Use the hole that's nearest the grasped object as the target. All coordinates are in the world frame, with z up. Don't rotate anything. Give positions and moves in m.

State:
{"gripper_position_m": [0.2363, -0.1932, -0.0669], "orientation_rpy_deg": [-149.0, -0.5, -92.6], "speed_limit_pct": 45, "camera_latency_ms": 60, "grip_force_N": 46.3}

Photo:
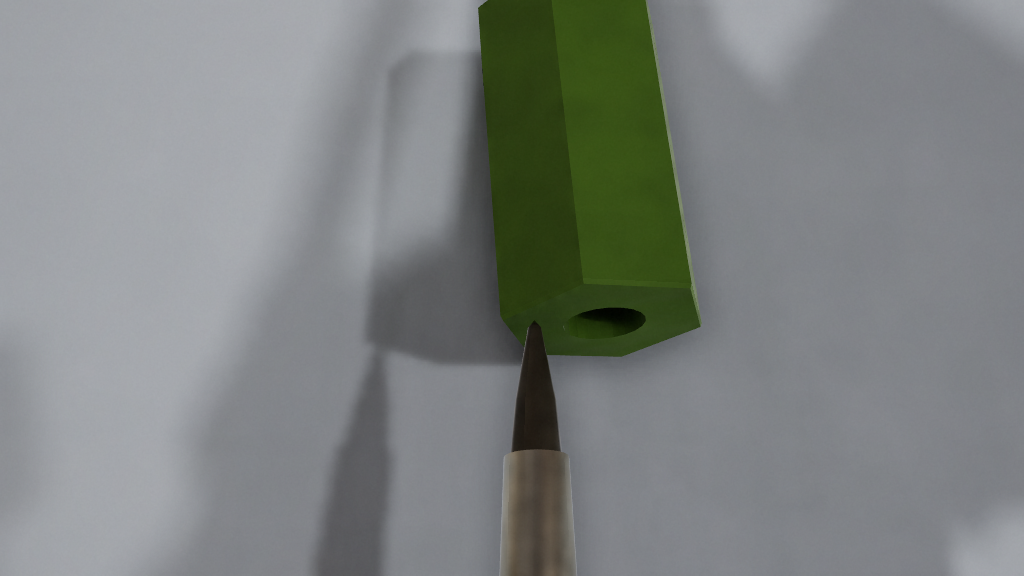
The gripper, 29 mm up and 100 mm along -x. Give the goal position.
[0.1363, -0.1932, -0.0379]
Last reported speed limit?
45%
